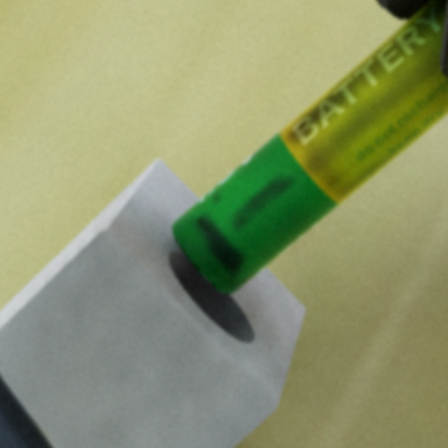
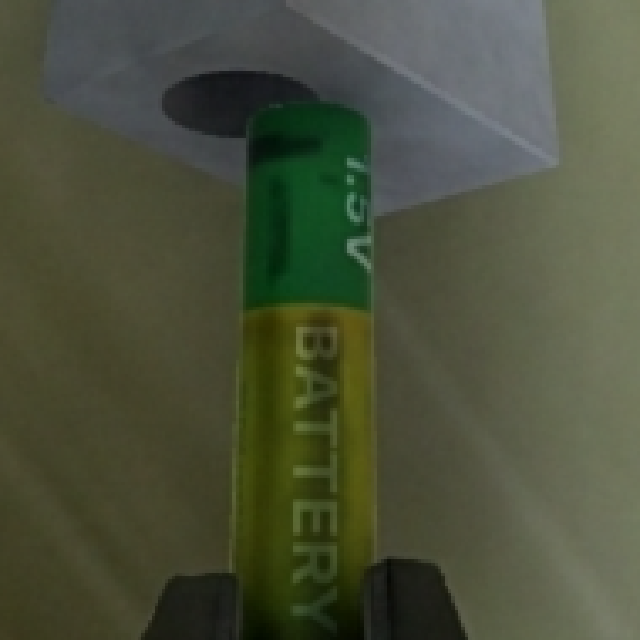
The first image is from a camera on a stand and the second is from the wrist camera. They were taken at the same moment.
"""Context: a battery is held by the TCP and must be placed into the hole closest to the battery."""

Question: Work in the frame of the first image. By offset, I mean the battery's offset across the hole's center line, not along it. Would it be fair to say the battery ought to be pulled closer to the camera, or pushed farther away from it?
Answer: pulled
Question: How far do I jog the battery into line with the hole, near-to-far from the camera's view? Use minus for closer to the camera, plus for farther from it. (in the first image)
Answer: -4.4 mm
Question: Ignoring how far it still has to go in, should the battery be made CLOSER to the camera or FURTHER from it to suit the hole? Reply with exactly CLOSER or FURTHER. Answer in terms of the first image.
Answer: CLOSER
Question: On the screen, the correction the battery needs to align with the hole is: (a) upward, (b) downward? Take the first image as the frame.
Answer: (b) downward
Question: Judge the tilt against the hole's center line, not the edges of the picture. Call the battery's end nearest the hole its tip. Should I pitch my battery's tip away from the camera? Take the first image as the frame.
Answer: Yes.
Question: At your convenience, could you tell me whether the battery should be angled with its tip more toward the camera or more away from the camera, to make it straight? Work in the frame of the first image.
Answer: Away
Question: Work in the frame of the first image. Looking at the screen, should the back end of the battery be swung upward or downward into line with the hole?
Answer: upward
